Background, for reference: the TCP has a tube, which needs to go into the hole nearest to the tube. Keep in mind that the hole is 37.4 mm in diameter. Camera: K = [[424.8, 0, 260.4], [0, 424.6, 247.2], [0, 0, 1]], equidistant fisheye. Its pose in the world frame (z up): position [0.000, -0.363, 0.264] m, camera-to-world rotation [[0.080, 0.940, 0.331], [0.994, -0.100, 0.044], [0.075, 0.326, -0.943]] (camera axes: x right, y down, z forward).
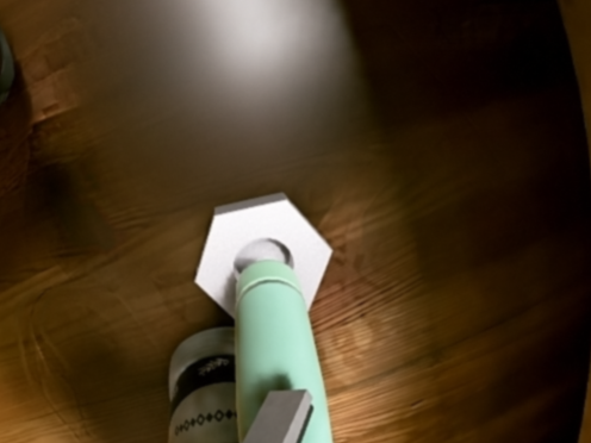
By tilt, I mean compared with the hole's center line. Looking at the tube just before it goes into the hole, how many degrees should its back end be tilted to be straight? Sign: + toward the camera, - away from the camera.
+3°
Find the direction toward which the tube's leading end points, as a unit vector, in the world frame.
[-0.06, 0.04, -1.00]
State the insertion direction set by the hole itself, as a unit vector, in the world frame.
[0.00, 0.00, -1.00]
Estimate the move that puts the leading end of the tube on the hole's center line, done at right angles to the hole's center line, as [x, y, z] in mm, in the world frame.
[0.3, 0.3, 0.0]
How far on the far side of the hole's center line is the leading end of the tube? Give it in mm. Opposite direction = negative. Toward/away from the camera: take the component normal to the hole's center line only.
0
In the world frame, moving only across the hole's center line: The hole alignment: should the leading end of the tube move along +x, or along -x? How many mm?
0 mm
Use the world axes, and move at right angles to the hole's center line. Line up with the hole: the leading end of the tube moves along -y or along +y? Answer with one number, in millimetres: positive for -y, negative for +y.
0
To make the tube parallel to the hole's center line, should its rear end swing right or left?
Right
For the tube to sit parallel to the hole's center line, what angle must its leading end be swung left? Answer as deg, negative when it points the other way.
3
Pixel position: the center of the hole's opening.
(263, 266)
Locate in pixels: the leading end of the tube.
(267, 286)
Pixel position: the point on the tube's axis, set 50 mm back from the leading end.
(273, 338)
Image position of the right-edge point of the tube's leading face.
(297, 280)
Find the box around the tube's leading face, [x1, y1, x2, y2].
[237, 258, 298, 312]
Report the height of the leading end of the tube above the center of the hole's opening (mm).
30 mm
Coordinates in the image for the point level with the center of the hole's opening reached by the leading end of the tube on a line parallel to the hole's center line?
(263, 266)
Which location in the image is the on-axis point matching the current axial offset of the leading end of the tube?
(268, 287)
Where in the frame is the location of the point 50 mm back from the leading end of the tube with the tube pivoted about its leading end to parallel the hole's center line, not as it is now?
(277, 332)
